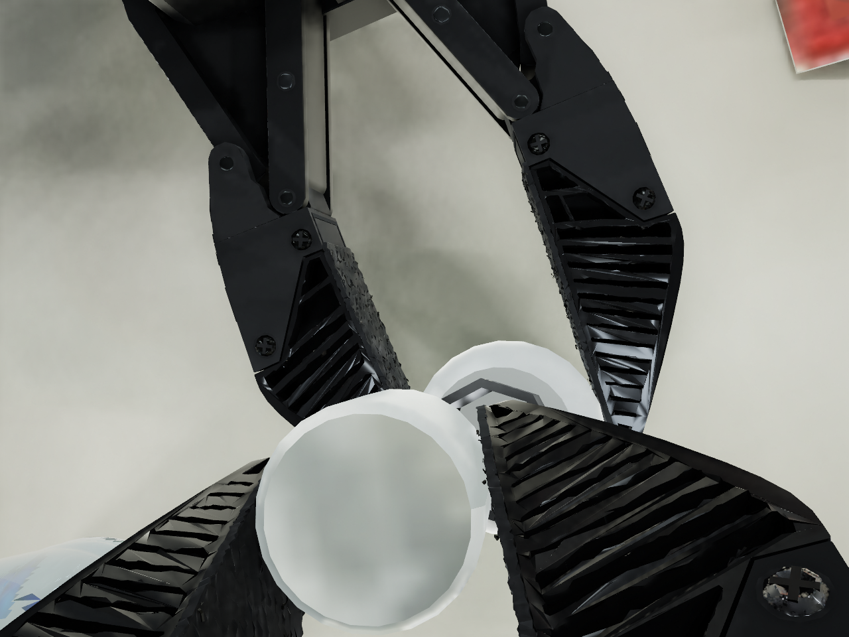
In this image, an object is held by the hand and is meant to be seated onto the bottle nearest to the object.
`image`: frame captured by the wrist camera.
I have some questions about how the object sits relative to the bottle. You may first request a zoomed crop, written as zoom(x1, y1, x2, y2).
zoom(210, 207, 640, 637)
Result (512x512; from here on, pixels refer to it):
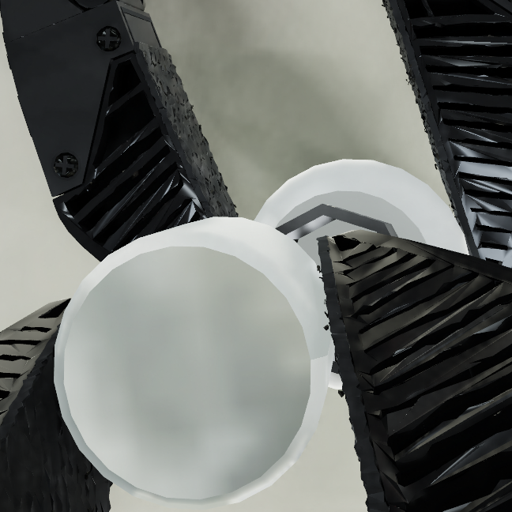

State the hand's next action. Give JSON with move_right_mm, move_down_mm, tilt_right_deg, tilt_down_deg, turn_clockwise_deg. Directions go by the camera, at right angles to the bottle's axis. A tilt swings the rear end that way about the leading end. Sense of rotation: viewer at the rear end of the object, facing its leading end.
{"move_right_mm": 11.8, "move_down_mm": -4.4, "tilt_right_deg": -3, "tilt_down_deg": -4, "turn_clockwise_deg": 0}
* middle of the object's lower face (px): [226, 327]
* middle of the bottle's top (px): [329, 287]
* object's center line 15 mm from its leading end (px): [205, 349]
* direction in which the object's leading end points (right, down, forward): [0.12, 0.04, 0.99]
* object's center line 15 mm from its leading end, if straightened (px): [197, 340]
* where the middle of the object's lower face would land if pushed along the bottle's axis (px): [239, 320]
